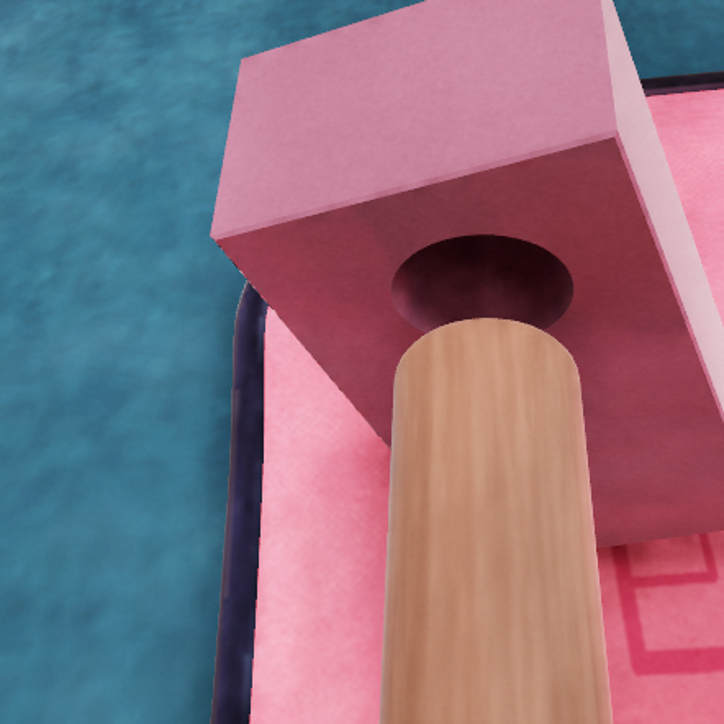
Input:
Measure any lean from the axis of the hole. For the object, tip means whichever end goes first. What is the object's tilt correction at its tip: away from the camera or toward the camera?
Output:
The tip needs 5° toward the camera.

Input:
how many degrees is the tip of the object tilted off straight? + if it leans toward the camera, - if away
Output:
-5°

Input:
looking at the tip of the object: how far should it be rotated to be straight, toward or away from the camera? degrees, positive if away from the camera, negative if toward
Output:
-5°
